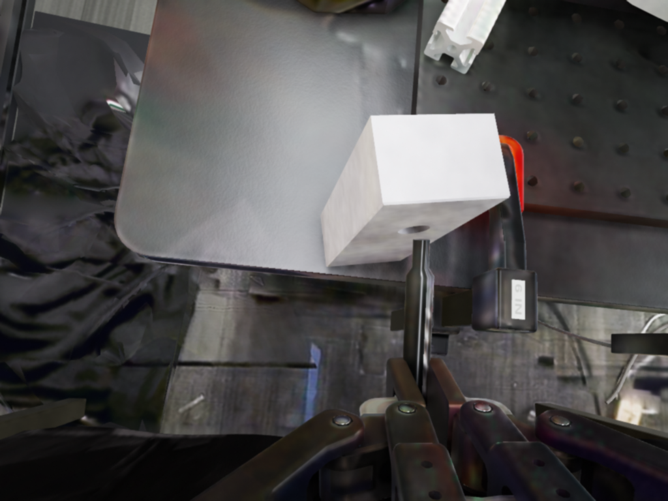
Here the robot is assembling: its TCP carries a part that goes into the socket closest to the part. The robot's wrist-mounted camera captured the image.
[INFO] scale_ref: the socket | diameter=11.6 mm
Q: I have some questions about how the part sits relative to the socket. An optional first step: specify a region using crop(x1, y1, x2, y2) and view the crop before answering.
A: crop(360, 180, 500, 320)
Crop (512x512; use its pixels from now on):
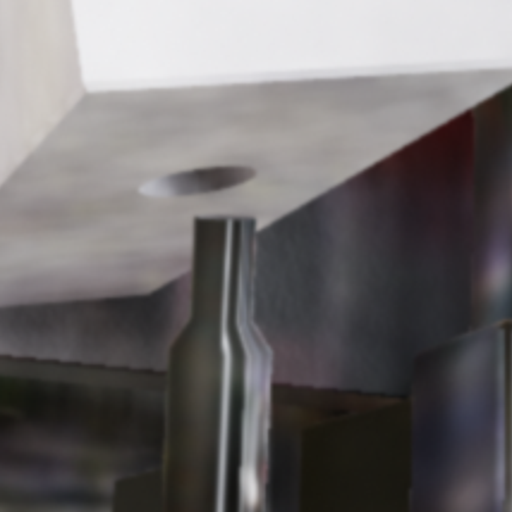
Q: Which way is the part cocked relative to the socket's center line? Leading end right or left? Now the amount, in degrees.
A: Right, 10.8 deg
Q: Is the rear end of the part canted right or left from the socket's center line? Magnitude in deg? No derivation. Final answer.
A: Left, 10.8 deg
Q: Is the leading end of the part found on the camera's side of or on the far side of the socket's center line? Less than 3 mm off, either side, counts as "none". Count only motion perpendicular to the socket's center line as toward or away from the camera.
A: none
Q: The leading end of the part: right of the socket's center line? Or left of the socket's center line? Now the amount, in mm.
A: Right, 2.0 mm
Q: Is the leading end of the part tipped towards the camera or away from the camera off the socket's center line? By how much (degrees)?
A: Towards, 15.2 deg
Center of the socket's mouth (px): (198, 181)
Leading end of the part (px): (224, 217)
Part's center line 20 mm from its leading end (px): (216, 418)
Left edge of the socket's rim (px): (139, 191)
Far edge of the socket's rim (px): (200, 193)
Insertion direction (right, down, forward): [-0.11, -0.98, 0.19]
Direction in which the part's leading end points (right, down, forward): [0.02, -0.99, -0.10]
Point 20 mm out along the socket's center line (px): (228, 382)
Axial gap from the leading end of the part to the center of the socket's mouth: 4.0 mm
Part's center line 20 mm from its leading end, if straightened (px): (256, 420)
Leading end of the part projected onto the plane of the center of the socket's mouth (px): (218, 178)
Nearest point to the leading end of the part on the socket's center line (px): (204, 221)
